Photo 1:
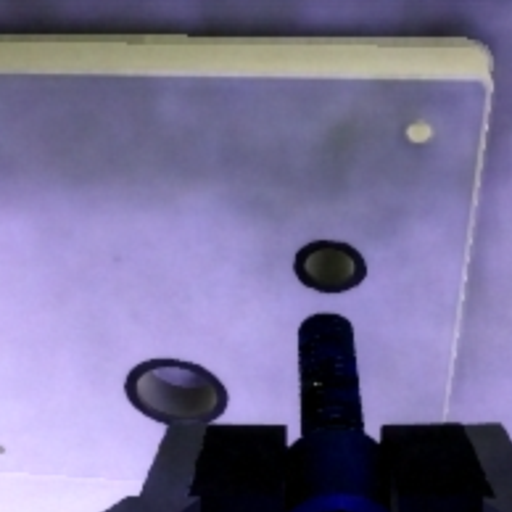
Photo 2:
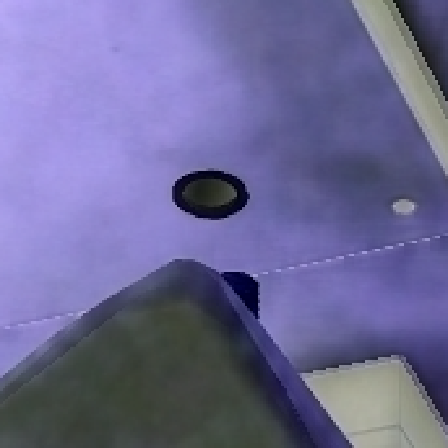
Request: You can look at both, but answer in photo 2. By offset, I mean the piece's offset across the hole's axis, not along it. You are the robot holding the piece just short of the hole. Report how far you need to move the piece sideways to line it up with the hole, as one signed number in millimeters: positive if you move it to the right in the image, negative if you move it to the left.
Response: -5 mm

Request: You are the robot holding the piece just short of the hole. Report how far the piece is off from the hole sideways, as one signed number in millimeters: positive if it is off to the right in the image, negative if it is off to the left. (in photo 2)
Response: +5 mm

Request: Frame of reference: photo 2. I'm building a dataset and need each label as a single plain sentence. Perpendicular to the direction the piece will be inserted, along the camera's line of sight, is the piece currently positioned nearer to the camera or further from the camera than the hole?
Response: It is positioned nearer to the camera.

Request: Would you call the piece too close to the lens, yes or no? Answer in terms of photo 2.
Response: Yes

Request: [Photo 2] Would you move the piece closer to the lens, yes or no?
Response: No
